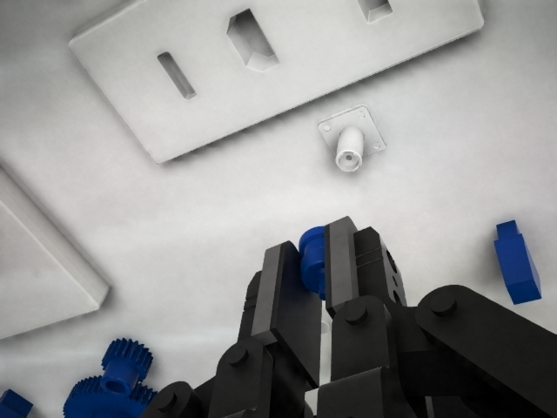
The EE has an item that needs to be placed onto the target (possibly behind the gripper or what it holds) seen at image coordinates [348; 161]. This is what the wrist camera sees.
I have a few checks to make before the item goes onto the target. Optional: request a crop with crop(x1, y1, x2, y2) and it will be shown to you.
crop(200, 110, 450, 360)
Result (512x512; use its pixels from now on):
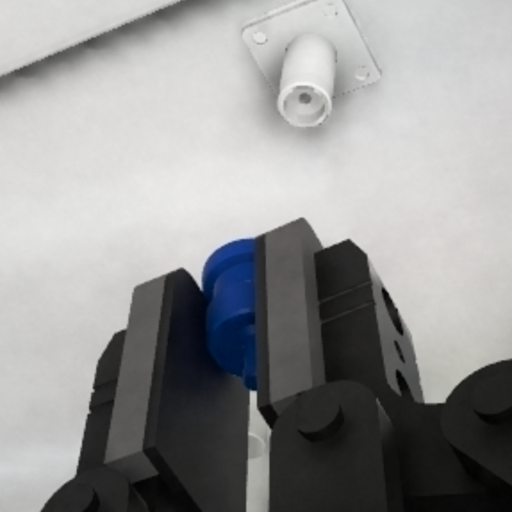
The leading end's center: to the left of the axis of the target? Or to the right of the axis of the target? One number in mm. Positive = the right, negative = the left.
-3.9
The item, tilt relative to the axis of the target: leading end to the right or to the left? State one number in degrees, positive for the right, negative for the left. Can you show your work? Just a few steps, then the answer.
Leading end at x=251, y=274
10 mm back along its center line: x=254, y=322
If it were straight, that would be at x=243, y=322
The difference has a component of 10.4 px to the right
At about 7.35 px/mm, that's 10.4 / 7.35 = 1.4 mm
Its back end leans asin(1.4 / 10) = 8° that way, so its leading end points to the left
=> -8
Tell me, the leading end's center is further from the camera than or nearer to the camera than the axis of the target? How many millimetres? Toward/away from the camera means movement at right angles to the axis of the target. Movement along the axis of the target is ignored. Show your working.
Leading end at x=251, y=274, target at x=303, y=106
Gap along the axis ≈ 26.0 mm
Pushed straight on, it lands at x=269, y=168
Its miss has a component of 66.0 px further from the camera
Scale that way ≈ 5.27 px/mm
Offset = 66.0 / 5.27 = 12.5 mm
=> 12.5 mm further
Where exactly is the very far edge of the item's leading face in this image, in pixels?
x=246, y=311
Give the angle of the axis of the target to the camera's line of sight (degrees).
33
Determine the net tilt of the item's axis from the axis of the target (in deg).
8
